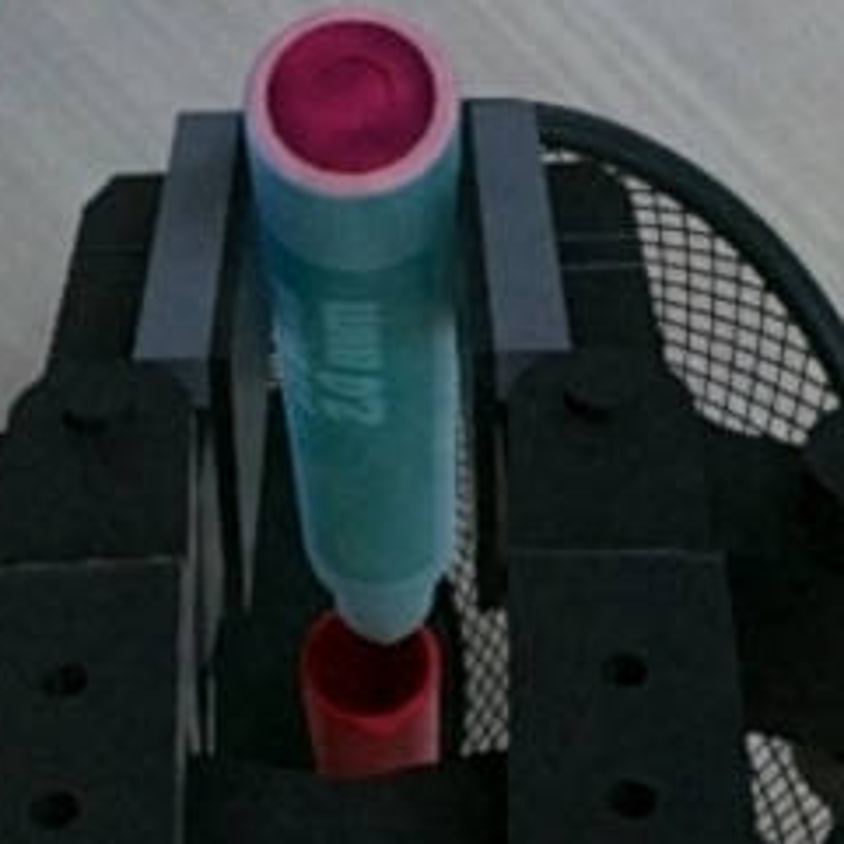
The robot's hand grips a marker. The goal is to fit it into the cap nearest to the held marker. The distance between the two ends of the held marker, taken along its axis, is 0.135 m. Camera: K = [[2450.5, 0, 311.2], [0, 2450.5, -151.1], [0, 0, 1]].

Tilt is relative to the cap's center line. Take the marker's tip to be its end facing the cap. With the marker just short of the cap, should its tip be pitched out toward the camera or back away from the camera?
Out toward the camera
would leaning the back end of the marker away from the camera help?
yes
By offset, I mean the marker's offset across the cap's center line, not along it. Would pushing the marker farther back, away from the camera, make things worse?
Yes
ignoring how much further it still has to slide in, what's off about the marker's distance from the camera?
it's too far
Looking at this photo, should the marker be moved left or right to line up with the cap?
It should be moved left.
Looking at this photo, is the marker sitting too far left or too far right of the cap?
It's sitting too far right.
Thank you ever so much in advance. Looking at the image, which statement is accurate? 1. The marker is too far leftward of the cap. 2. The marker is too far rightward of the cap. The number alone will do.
2
